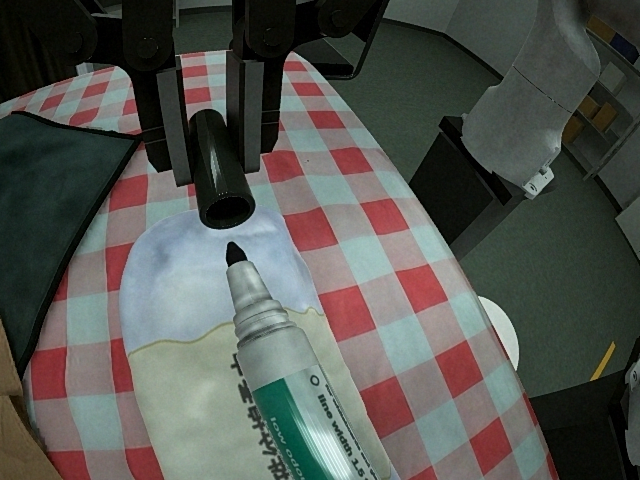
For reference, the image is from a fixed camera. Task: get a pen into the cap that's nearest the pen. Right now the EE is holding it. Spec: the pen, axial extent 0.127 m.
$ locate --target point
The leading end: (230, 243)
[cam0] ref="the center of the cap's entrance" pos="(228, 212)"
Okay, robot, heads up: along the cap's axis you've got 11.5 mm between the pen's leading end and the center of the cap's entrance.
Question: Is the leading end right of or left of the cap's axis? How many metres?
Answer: 0.0016 m left
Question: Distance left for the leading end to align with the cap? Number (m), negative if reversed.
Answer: -0.0016
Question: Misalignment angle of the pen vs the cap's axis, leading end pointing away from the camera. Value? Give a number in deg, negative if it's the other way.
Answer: 1
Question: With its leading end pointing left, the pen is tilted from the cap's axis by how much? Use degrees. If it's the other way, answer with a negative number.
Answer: 3
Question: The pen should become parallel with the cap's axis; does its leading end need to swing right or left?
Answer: right
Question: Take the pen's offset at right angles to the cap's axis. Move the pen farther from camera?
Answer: Yes
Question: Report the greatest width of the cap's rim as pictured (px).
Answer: 45
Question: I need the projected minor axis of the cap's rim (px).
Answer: 27
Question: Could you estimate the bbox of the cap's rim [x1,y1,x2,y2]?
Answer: [206, 196, 249, 226]
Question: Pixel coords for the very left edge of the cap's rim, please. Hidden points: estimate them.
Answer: (206, 218)
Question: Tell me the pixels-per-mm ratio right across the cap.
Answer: 3.6
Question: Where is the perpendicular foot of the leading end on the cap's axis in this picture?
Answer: (238, 246)
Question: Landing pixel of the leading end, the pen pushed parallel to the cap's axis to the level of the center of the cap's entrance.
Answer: (221, 208)
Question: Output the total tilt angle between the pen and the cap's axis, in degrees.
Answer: 3
